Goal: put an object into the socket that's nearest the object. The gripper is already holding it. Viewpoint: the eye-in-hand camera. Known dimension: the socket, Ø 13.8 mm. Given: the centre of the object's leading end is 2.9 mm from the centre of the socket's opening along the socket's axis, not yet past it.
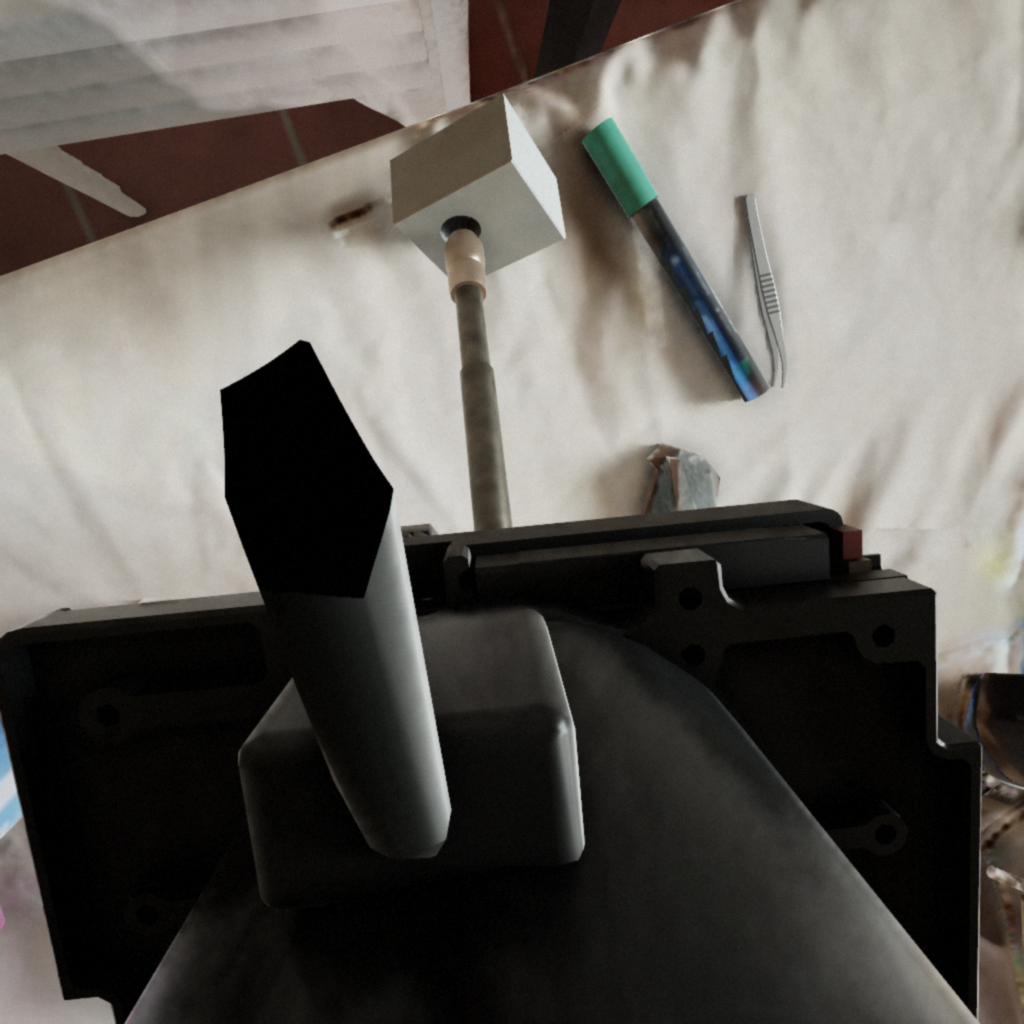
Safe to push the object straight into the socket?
Not yet. Swing the object's tail end 6.5° away from the camera, pivoting on its leading end. Then push it straight in.
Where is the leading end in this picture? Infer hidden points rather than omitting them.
x=462, y=238
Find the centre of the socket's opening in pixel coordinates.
x=460, y=231
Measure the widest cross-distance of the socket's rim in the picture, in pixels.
41 px
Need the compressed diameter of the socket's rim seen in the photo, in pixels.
30 px
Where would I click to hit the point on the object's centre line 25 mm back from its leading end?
x=468, y=293
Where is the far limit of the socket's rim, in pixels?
x=462, y=246
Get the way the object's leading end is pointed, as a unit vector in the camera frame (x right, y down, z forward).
[-0.11, -0.89, 0.45]
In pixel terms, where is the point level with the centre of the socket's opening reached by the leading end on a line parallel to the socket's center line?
x=461, y=231
